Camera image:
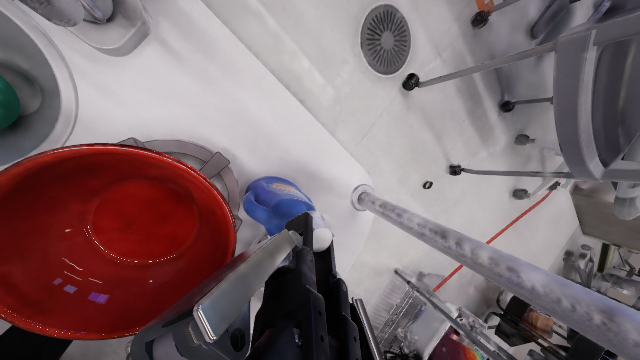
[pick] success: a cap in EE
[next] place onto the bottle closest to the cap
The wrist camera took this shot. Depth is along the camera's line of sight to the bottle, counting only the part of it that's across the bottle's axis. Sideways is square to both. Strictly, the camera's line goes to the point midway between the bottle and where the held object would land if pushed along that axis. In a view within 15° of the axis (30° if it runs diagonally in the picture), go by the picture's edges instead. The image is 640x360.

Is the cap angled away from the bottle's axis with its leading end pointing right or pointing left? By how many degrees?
right, 1 deg
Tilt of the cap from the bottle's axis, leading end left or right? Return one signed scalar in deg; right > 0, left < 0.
1
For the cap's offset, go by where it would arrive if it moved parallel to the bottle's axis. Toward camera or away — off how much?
2.8 mm toward the camera.
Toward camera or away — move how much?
2.8 mm away from the camera.
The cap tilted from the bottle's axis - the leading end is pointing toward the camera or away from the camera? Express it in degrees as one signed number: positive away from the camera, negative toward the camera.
-2
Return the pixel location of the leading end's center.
x=309, y=225
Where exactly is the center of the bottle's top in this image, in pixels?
x=295, y=227
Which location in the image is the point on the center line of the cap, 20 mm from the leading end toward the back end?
x=318, y=237
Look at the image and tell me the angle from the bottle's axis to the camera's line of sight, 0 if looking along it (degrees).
30 deg
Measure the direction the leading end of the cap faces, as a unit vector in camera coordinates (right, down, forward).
[-0.38, -0.25, 0.89]
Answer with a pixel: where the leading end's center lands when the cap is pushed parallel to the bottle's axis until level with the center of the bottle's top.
x=303, y=218
